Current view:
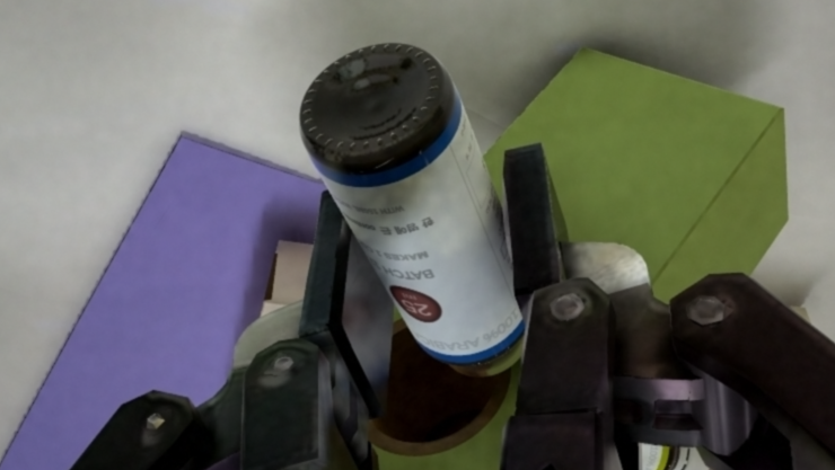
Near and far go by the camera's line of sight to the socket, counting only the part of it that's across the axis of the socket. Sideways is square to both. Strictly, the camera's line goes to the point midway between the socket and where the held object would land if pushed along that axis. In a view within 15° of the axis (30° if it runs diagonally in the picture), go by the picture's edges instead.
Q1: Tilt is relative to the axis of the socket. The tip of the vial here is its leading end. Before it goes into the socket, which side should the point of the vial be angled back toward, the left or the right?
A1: It should be angled back toward the left.

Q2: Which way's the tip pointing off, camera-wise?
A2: Away from the camera.

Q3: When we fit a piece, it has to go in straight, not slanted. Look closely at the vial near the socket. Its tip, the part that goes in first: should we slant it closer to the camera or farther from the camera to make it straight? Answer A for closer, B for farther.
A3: A

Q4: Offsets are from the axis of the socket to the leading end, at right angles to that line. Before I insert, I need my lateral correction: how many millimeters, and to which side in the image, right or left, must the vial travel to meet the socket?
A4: 13.7 mm, left

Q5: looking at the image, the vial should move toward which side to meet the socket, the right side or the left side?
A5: the left side

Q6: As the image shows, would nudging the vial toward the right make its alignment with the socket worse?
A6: Yes
